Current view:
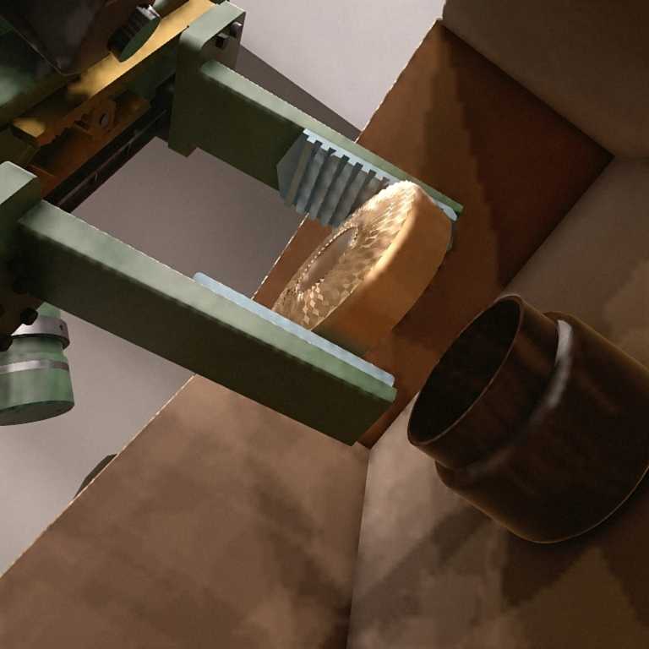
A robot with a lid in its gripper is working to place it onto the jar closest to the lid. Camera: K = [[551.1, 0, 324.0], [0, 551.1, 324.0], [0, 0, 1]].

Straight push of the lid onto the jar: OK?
Not yet. Tilt the lid's back end 6.8° toward the bottom of the picture and 13.3° away from the viewer, pivoting on its leading end. Shift the lid 1.5 mm toward the bottom of the picture and 3.0 mm away from the viewer. Then push it straight on.
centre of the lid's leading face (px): (366, 295)
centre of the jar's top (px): (461, 369)
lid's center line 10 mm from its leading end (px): (337, 269)
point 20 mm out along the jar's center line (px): (398, 325)
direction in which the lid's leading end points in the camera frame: [0.73, 0.62, 0.29]
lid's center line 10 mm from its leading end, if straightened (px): (333, 272)
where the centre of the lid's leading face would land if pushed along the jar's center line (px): (467, 366)
